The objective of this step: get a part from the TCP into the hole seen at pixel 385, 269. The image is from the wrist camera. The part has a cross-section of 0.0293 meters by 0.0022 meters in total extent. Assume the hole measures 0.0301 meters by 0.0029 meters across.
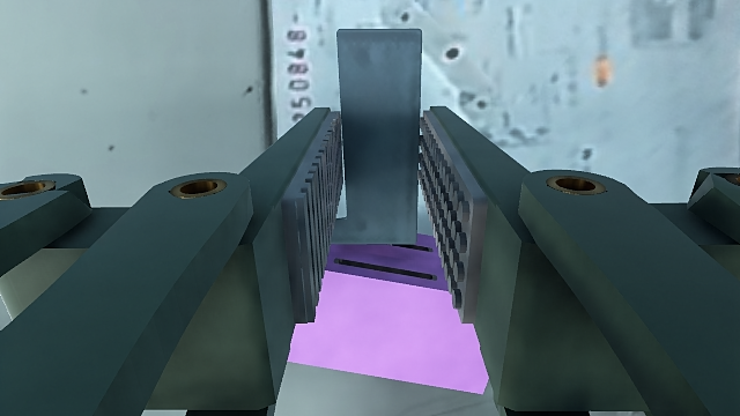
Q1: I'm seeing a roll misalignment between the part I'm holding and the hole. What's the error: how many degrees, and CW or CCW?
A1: 3° CCW

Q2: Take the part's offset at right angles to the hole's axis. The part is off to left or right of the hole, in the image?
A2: Left

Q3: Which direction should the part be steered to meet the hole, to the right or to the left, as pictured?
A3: It should be steered to the right.

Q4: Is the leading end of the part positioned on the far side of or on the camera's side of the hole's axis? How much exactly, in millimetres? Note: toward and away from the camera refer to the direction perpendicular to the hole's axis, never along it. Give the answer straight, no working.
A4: Far side, 6.9 mm

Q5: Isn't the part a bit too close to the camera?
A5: No

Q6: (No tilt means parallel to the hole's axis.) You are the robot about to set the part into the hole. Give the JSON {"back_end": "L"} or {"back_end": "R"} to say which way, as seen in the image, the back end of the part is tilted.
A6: {"back_end": "L"}

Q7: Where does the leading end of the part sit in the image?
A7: [372, 244]

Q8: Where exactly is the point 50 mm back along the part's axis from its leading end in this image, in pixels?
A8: [376, 86]

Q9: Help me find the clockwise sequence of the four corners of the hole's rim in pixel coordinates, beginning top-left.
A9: [339, 258], [432, 274], [432, 279], [338, 263]

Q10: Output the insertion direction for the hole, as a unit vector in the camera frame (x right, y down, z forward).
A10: [-0.16, 0.90, 0.41]

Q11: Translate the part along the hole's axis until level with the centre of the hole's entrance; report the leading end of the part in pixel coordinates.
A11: [370, 254]

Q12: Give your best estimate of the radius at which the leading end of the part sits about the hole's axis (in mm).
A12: 8.9 mm

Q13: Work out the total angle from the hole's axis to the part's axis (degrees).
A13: 8°
